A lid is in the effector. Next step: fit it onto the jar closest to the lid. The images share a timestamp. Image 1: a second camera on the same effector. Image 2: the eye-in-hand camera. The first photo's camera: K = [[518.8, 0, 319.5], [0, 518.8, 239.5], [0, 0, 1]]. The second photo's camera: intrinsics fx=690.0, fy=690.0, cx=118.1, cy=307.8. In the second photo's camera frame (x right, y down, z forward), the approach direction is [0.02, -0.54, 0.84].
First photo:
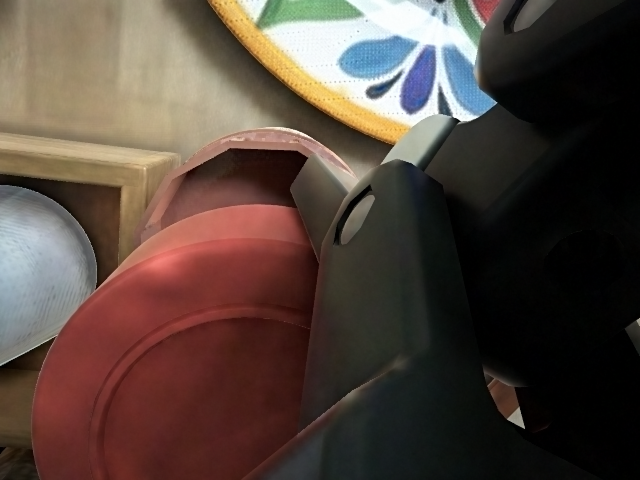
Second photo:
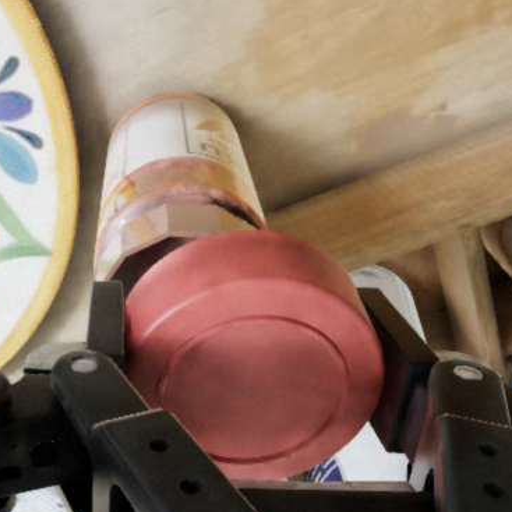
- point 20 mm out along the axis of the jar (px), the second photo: x=193, y=362
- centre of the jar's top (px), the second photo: x=188, y=315
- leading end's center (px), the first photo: x=262, y=375
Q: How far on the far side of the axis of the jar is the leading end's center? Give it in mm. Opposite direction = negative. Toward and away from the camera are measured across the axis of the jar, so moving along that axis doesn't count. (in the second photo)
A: -4.7
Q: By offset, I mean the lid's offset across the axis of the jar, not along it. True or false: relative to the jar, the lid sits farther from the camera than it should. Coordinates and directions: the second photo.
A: False
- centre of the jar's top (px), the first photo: x=262, y=268
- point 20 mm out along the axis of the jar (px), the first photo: x=255, y=305
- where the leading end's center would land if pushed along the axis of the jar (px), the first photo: x=267, y=326
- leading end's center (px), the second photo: x=238, y=339
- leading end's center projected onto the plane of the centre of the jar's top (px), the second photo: x=228, y=293
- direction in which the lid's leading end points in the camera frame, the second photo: [0.00, -0.55, 0.84]
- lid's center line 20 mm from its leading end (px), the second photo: x=252, y=395
